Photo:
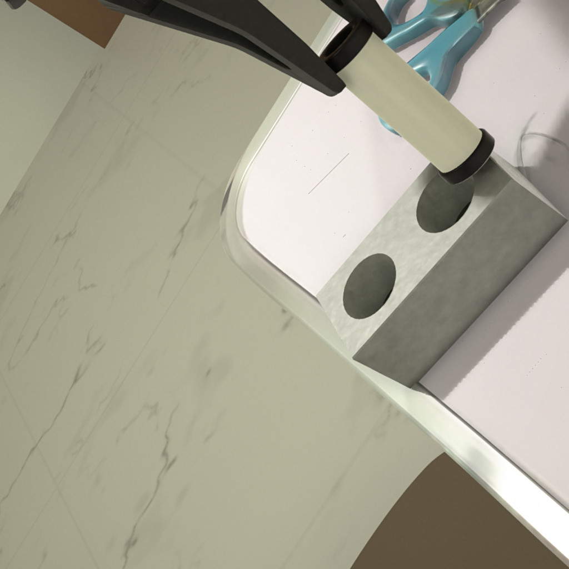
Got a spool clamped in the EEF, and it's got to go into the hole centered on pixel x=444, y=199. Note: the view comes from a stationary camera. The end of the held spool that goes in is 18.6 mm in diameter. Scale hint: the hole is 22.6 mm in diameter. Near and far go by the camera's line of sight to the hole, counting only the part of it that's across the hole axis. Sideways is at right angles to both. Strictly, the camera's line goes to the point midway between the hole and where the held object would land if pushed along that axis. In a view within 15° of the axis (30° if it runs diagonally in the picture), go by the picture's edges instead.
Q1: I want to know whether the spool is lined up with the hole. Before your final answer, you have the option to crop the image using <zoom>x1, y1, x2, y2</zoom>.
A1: <zoom>219, 0, 569, 350</zoom>
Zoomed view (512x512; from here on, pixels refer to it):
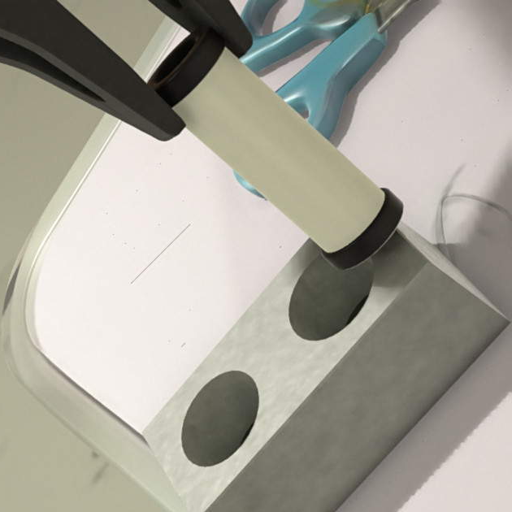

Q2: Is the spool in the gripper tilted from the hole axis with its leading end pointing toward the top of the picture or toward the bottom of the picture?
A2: down

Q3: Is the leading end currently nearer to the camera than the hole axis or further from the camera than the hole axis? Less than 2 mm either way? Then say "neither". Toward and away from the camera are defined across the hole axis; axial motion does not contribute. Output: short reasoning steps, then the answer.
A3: Leading end at (370, 236), hole at (330, 291)
Gap along the axis ≈ 5.4 mm
Pushed straight in, it lands at (386, 248)
Its miss has a component of 19.8 px nearer to the camera
Scale that way ≈ 3.14 px/mm
Offset = 19.8 / 3.14 = 6.3 mm
Answer: nearer

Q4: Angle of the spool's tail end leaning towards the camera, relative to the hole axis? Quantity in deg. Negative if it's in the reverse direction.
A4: -19

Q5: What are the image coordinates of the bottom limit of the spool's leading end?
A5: (338, 270)

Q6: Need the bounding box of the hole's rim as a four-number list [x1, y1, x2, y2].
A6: [288, 243, 373, 340]

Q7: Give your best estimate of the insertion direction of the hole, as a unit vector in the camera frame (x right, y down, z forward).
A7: [0.72, 0.39, 0.57]

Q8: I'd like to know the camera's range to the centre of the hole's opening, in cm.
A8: 33.0 cm

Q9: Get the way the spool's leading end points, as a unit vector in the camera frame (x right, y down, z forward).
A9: [0.73, 0.62, 0.30]

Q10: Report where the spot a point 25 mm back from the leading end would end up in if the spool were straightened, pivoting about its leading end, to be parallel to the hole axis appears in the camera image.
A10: (289, 177)
